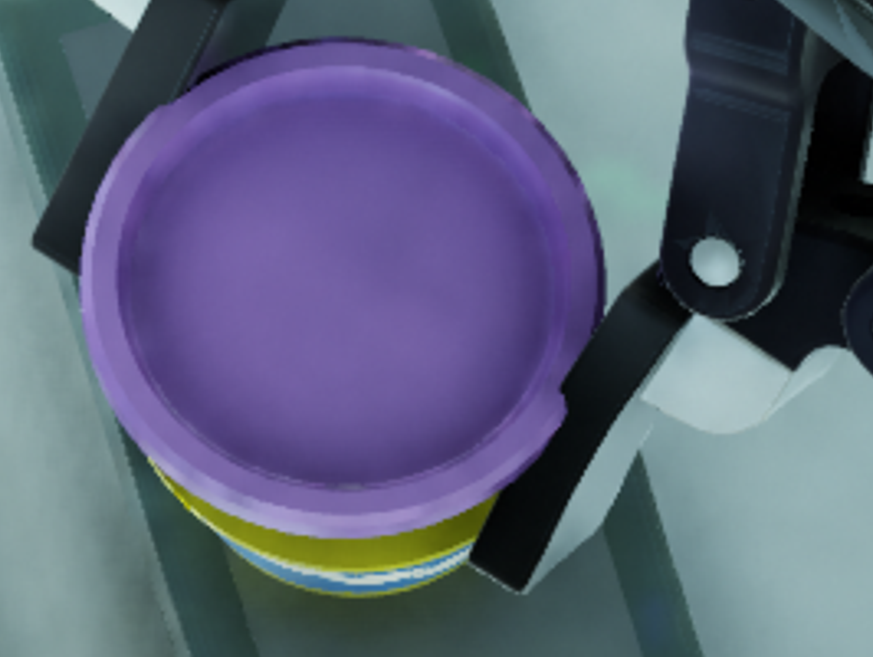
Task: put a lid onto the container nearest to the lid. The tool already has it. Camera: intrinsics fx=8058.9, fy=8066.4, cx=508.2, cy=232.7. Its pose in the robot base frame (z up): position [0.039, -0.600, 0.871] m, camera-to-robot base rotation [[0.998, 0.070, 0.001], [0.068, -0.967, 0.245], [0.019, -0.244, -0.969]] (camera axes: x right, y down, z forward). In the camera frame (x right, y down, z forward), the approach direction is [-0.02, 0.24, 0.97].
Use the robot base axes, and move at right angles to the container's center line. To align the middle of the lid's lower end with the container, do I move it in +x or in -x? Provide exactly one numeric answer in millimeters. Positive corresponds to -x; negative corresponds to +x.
-1.2

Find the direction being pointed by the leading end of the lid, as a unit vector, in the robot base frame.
[-0.05, -0.07, -1.00]

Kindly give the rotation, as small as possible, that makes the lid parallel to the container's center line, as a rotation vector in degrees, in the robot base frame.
[4, -3, 0]

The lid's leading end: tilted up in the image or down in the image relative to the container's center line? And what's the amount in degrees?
Down, 4°

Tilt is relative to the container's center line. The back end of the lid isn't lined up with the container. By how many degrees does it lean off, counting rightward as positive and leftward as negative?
+3°

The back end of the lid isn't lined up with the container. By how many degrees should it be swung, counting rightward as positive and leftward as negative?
-3°

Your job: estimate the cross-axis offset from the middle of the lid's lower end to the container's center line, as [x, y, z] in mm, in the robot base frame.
[1.2, 0.2, 0.0]
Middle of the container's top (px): (354, 340)
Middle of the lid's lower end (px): (341, 294)
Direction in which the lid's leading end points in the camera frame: [-0.07, 0.31, 0.95]
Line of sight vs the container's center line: 13°

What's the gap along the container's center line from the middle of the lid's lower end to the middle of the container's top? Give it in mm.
Hard to tell from nearly end-on: roughly 3 to 85 mm. A look from the side would help.
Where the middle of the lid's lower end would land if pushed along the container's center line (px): (342, 341)
